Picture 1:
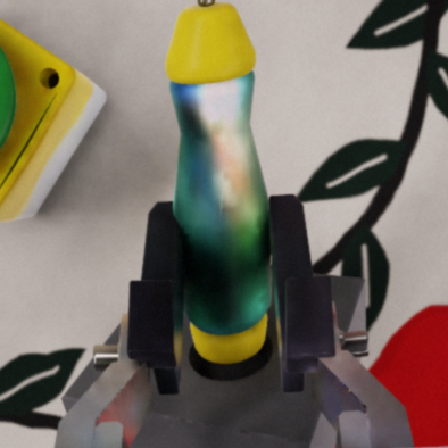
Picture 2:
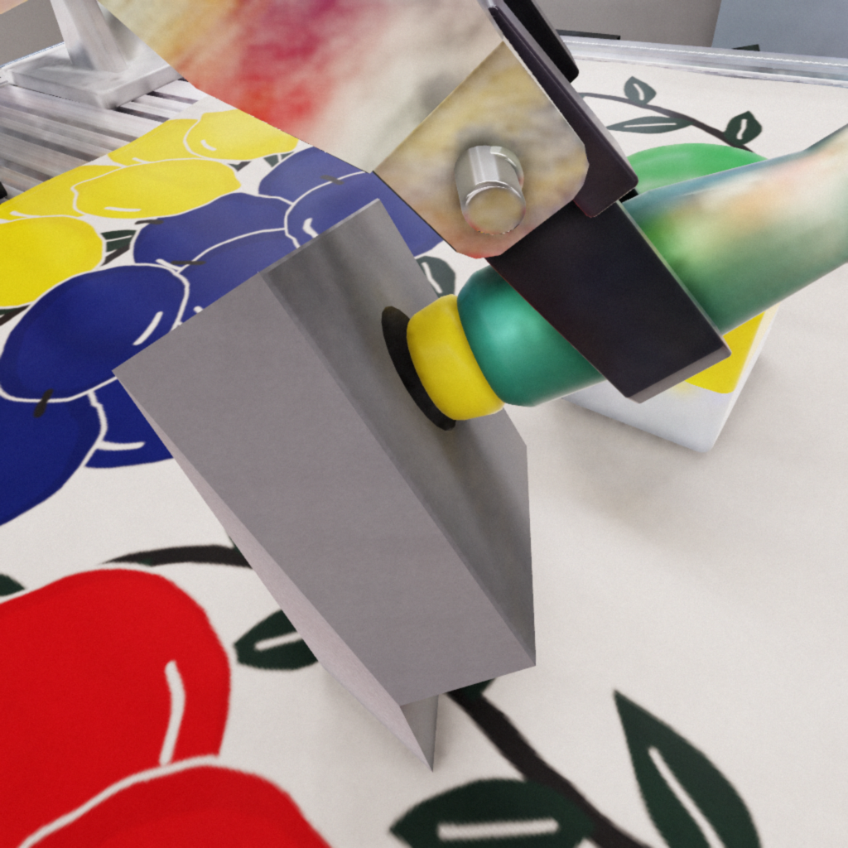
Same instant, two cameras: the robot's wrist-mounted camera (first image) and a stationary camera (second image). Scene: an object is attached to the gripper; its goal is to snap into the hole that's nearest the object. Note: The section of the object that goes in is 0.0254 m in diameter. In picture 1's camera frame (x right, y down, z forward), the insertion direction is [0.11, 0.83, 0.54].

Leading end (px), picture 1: (230, 345)
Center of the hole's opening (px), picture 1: (230, 351)
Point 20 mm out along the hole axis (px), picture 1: (223, 301)
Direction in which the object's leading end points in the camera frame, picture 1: [0.11, 0.86, 0.49]
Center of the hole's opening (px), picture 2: (421, 368)
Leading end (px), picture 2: (430, 371)
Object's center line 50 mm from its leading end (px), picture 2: (675, 259)
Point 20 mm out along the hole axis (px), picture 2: (508, 322)
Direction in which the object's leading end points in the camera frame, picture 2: [-0.87, 0.37, 0.32]
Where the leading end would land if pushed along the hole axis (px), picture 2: (425, 373)
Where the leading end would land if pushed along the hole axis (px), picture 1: (230, 347)

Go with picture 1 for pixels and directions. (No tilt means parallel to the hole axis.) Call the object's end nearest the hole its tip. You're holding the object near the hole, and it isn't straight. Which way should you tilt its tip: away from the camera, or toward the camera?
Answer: away

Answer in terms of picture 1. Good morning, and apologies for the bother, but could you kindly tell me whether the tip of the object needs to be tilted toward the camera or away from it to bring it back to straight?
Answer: Away

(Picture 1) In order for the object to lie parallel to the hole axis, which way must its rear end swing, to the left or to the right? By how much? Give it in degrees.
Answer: Left, 1 degree

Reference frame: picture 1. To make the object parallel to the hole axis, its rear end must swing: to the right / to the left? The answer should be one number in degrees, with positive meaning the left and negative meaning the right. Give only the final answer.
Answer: 1

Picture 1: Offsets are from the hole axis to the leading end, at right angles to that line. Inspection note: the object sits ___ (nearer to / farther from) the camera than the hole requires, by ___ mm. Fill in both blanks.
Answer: Farther from, 1.8 mm

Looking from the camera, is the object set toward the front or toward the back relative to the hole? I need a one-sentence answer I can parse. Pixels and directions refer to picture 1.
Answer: It is set toward the back.

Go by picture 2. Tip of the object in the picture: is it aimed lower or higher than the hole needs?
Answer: higher
